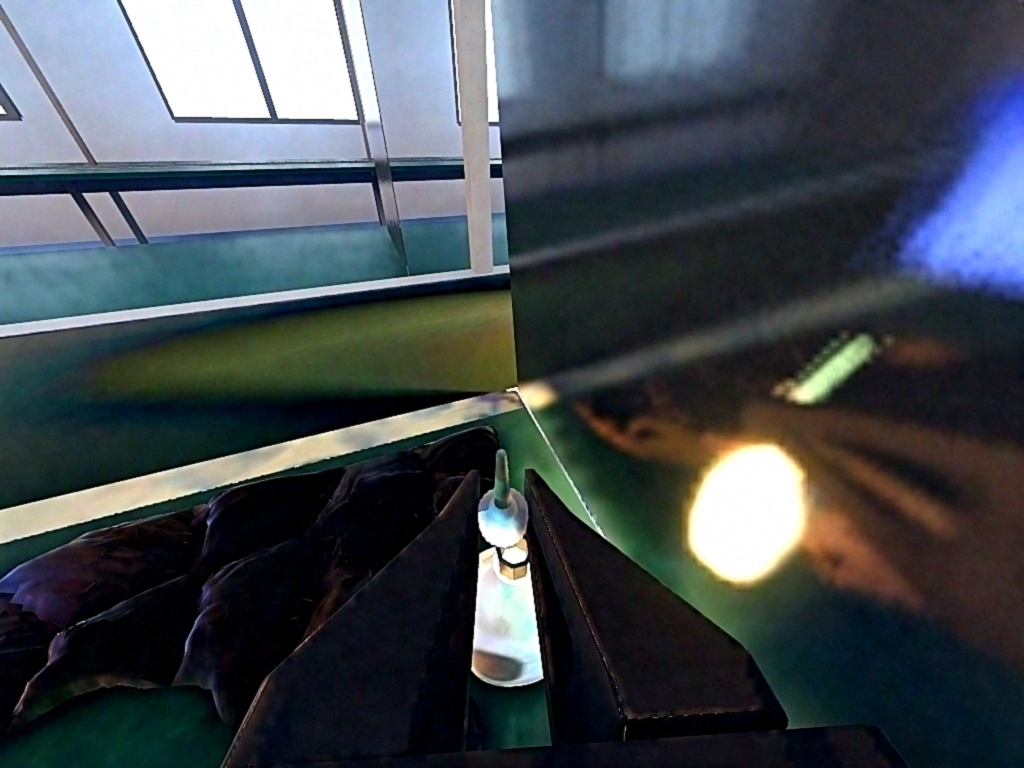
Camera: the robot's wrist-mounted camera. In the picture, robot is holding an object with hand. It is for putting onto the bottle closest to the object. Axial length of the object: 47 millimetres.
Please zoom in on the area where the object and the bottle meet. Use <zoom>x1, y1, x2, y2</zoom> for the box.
<zoom>400, 370, 640, 610</zoom>
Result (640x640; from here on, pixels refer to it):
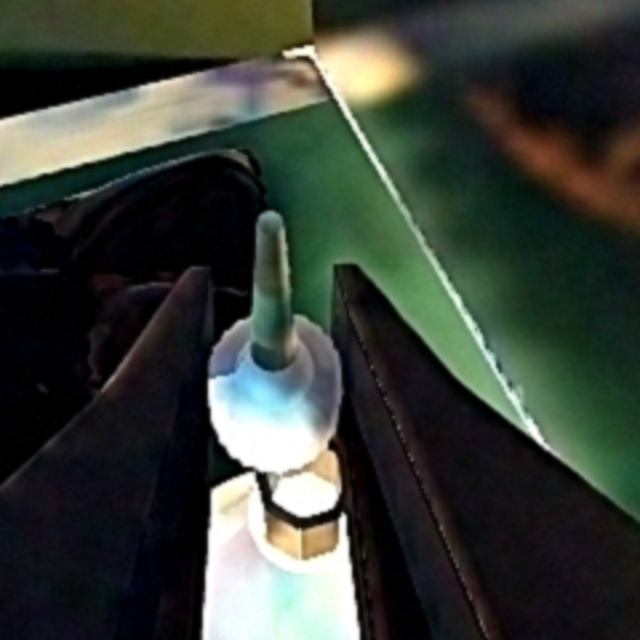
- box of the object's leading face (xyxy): [209, 339, 340, 474]
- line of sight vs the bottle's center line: 28 degrees
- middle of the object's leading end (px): (275, 403)
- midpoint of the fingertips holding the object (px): (272, 302)
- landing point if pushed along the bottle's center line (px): (275, 421)
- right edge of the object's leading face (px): (341, 403)
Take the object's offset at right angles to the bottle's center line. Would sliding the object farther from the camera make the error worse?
Yes
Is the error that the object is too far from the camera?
Yes
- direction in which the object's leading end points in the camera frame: [-0.01, 0.64, 0.77]
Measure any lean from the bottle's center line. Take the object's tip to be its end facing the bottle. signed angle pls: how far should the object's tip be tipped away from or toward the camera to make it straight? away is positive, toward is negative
-14°
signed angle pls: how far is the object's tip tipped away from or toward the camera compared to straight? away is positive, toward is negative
+14°
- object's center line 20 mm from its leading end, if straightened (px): (273, 301)
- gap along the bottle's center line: 4 mm
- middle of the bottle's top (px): (305, 477)
